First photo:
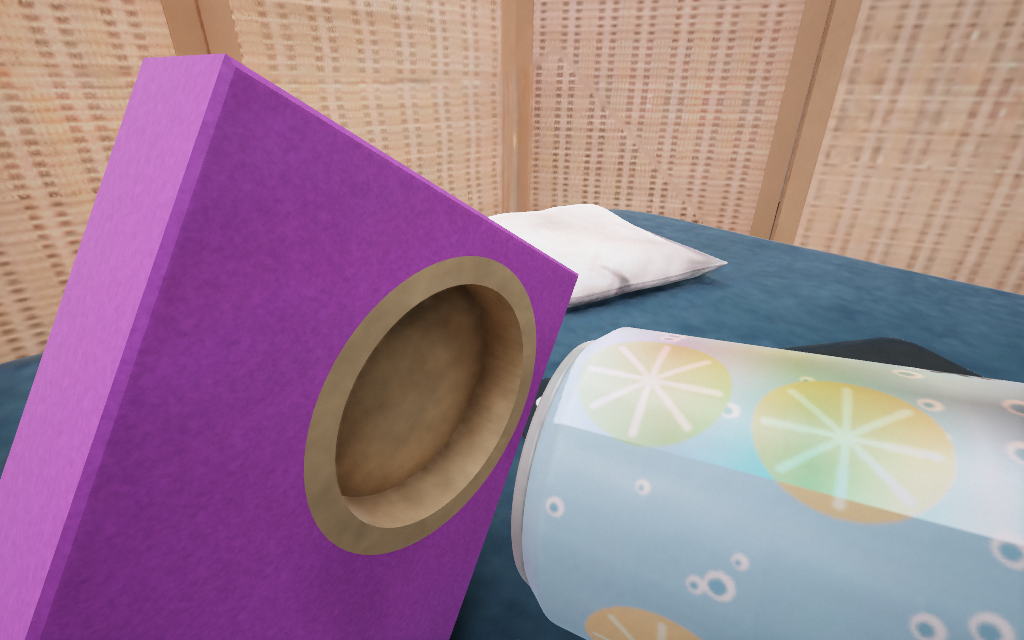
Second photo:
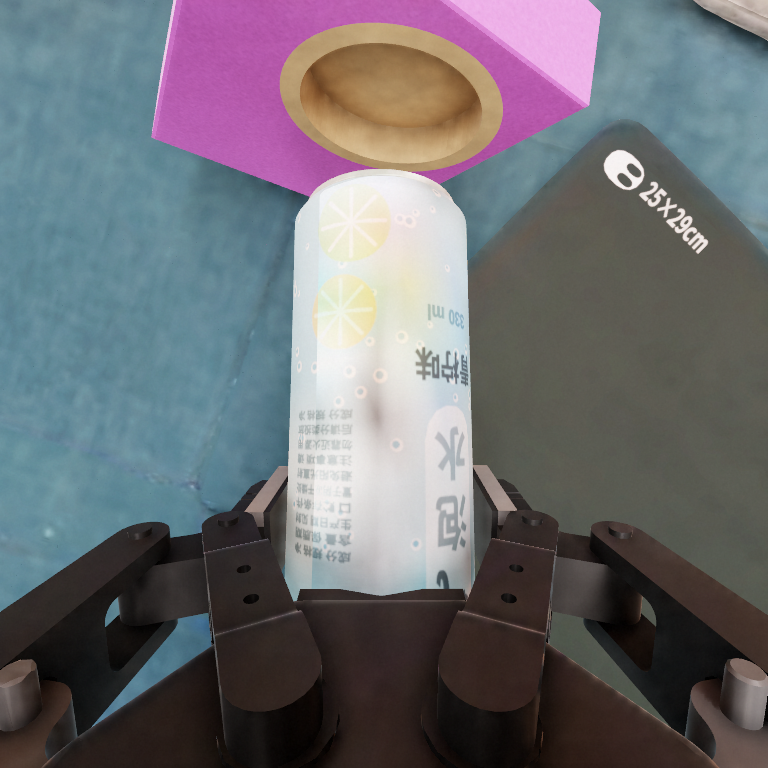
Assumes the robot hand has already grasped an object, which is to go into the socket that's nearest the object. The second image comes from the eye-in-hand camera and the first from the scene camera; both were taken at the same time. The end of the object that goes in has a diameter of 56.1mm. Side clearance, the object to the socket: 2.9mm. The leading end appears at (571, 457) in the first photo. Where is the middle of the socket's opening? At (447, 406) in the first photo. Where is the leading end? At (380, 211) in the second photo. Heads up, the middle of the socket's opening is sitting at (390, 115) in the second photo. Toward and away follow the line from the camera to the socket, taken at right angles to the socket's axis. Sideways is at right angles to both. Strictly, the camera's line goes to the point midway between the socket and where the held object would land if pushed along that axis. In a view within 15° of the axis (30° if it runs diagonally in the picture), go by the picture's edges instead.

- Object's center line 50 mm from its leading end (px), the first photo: (875, 554)
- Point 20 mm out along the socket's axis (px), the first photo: (511, 441)
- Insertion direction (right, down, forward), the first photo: [-0.78, -0.29, 0.55]
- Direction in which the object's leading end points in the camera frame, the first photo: [-0.85, -0.14, 0.50]
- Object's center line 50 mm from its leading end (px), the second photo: (379, 360)
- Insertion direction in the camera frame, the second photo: [0.13, -0.99, 0.02]
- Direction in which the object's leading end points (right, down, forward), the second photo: [0.01, -0.99, 0.13]
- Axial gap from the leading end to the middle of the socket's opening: 34.4 mm
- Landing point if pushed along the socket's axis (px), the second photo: (394, 110)
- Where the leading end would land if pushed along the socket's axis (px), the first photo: (450, 394)
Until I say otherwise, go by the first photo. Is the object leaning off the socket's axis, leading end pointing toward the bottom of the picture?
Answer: Yes
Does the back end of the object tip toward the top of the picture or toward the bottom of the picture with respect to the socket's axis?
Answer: Up
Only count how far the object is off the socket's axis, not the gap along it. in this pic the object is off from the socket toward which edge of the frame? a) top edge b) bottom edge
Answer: a
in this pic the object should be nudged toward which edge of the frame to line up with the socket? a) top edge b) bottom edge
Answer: b
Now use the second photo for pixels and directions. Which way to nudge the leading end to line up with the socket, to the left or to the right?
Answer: Left
